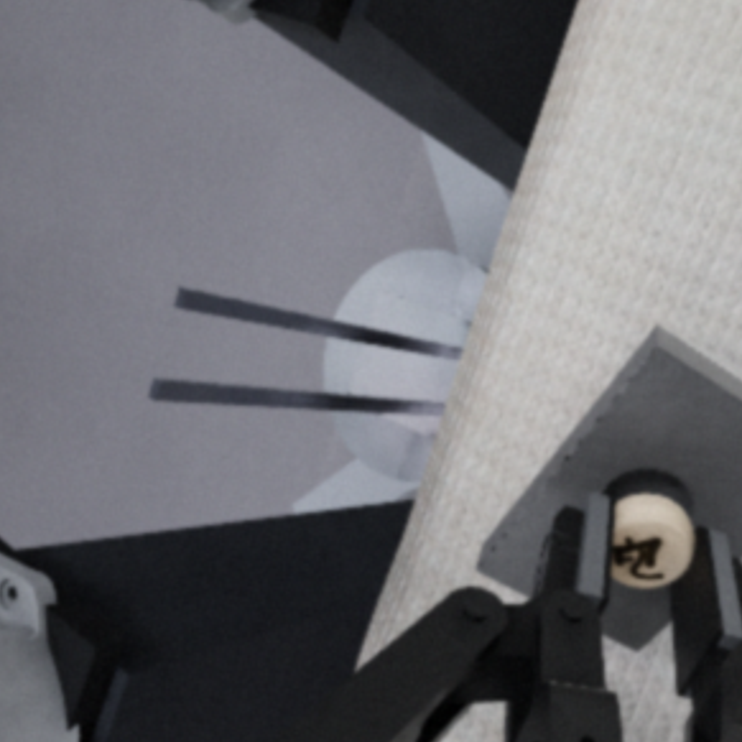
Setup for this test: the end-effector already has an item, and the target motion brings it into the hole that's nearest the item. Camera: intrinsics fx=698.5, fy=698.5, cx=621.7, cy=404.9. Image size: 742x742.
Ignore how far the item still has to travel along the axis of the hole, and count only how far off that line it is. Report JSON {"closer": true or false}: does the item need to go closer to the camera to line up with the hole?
{"closer": false}
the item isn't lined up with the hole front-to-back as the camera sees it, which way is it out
forward, toward the camera
